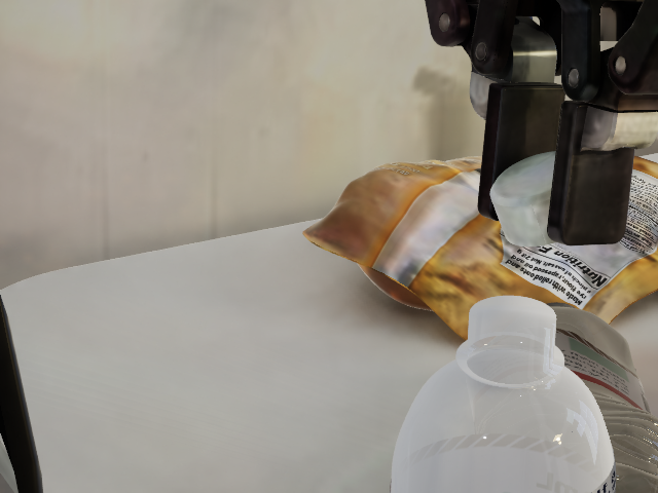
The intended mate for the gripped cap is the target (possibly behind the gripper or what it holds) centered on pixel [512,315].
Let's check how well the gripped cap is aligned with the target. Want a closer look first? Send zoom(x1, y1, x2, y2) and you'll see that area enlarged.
zoom(358, 80, 658, 380)
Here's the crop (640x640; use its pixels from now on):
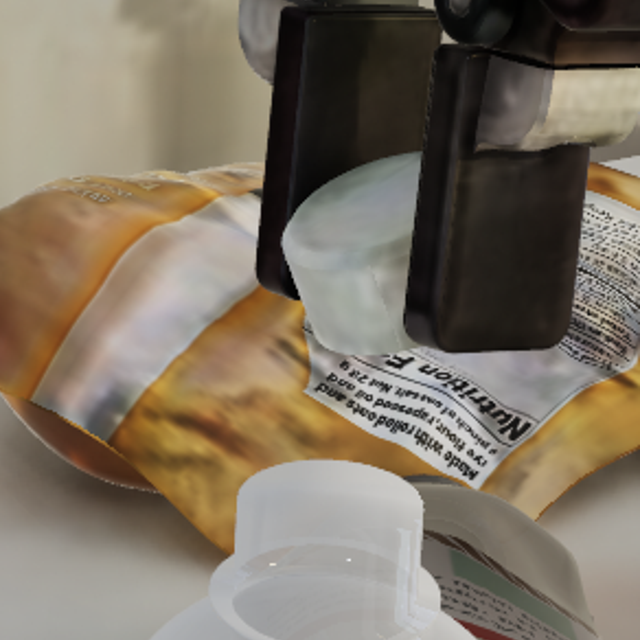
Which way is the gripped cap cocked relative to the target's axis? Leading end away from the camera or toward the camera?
away
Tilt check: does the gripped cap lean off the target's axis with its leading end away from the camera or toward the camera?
away
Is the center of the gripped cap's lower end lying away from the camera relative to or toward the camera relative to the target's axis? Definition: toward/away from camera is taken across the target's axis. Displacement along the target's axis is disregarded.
away
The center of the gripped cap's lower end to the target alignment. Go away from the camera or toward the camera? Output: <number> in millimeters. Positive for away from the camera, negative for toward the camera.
-2
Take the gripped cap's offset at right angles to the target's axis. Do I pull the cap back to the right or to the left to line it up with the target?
left
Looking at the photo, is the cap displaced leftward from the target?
No
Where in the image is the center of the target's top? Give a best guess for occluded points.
(330, 503)
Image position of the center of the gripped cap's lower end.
(415, 297)
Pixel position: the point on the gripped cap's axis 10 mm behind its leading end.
(390, 230)
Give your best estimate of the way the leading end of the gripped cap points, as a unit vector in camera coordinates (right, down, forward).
[0.34, 0.84, 0.43]
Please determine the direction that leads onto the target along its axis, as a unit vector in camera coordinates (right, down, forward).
[-0.02, 0.89, 0.45]
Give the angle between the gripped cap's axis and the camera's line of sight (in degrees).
63
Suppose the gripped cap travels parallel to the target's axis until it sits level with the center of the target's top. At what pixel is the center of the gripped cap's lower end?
(400, 500)
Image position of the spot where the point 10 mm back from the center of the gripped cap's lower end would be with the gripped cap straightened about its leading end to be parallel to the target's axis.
(420, 225)
